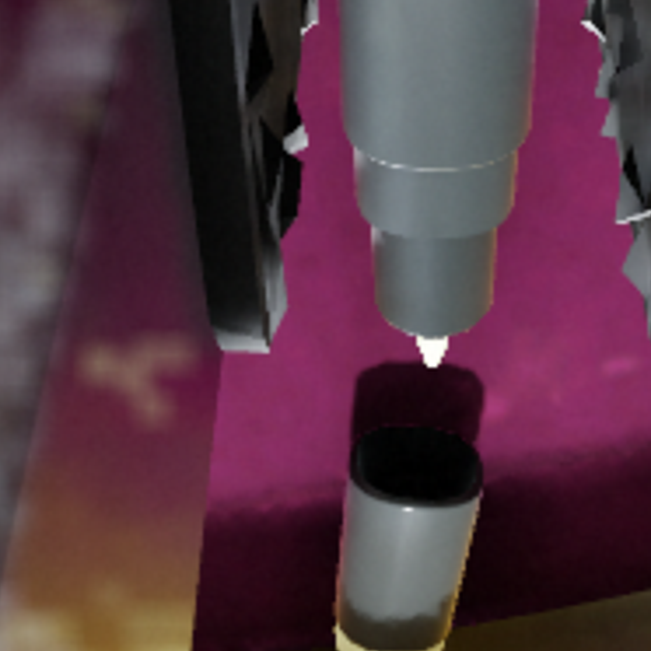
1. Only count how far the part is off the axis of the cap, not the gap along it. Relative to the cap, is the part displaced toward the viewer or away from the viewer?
Toward the viewer
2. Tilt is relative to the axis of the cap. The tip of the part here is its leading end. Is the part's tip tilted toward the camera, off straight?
No.
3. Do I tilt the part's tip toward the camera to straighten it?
Yes.
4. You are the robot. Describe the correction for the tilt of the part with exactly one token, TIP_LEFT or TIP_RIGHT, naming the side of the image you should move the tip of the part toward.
TIP_LEFT
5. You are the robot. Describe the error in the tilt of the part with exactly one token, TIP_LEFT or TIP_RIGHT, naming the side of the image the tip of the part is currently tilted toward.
TIP_RIGHT
